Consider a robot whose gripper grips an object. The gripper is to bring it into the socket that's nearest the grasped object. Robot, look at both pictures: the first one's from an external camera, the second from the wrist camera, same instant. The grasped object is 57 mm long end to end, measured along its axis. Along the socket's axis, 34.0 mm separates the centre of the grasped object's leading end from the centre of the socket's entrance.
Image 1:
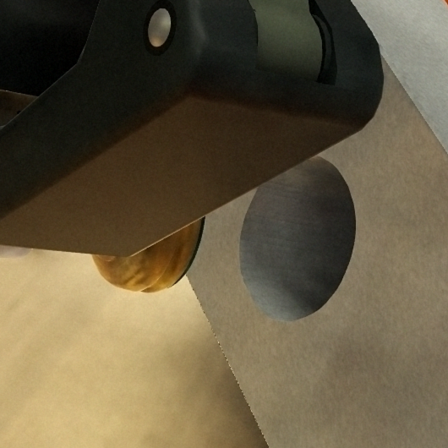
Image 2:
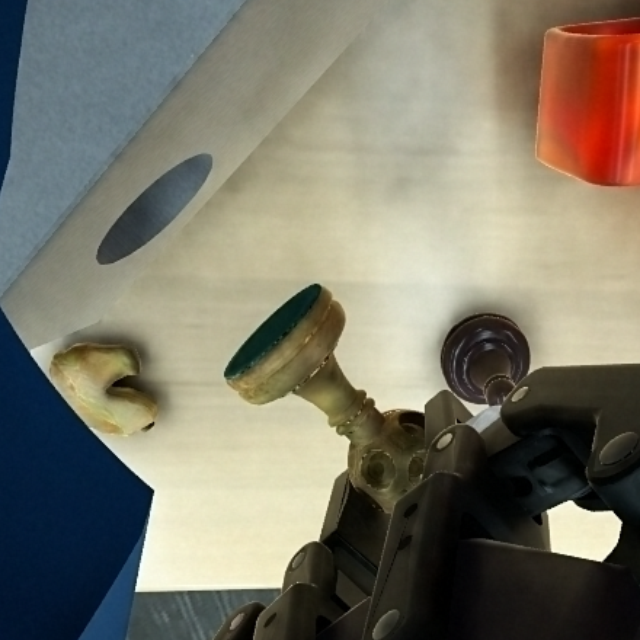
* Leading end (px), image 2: [270, 329]
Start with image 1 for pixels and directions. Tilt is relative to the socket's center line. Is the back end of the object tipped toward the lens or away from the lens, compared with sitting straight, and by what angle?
Away from the lens, 8.8°
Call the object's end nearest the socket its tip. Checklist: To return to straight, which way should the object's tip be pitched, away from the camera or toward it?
The tip should be pitched 8.8° away from the camera.
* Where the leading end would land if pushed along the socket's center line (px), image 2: [154, 207]
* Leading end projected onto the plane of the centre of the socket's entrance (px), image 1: [304, 232]
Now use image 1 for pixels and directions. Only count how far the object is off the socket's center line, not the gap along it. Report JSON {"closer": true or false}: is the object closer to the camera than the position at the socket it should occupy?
{"closer": true}
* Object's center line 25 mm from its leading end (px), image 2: [345, 406]
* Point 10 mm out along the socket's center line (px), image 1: [257, 232]
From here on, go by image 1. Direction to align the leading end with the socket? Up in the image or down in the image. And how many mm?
1.6 mm down
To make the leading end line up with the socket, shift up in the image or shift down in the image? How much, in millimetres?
1.6 mm down
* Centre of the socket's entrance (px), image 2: [157, 210]
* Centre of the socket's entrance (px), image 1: [295, 238]
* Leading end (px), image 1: [167, 207]
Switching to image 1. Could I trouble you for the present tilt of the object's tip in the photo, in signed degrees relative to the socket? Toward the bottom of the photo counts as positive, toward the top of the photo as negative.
-5.8°
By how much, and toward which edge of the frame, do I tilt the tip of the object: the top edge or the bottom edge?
5.8° toward the bottom edge
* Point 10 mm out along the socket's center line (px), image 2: [191, 246]
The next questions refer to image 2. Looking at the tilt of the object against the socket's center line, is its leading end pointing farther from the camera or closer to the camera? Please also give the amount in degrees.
10.5 degrees closer
